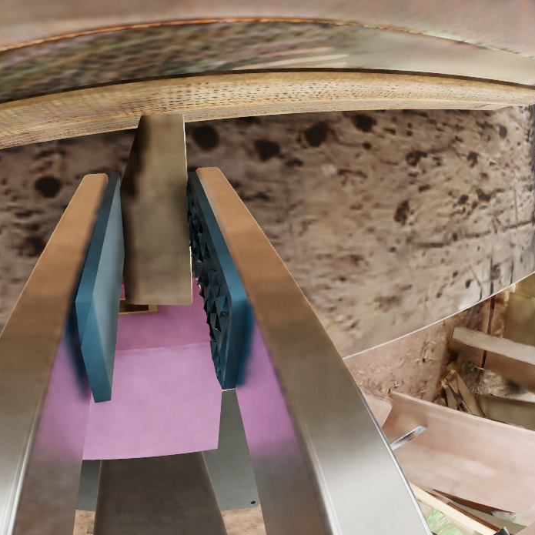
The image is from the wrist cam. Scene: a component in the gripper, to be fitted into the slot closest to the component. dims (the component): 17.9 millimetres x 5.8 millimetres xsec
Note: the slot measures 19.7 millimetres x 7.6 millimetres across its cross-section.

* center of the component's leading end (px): (159,300)
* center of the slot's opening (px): (115,306)
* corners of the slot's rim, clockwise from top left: (84,302), (147,298), (149,310), (81,315)
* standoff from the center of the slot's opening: 5.1 mm
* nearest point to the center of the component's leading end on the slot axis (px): (113,291)
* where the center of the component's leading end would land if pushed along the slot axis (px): (160,315)
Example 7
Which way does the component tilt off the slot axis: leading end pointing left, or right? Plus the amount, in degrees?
0 deg
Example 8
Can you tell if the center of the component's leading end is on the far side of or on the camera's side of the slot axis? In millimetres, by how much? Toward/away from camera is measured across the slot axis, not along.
camera's side, 7.5 mm
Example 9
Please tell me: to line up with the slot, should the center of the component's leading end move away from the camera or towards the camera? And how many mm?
away, 7.5 mm
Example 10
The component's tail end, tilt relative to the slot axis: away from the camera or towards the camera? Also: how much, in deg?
away, 1 deg
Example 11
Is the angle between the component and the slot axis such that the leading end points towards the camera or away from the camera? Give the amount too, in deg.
towards, 1 deg
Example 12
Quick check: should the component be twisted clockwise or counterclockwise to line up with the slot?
counterclockwise
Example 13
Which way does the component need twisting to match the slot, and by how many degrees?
Counterclockwise, 11°
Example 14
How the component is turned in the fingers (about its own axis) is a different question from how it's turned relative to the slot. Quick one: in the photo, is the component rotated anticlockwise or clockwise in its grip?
It's rotated clockwise in its grip.
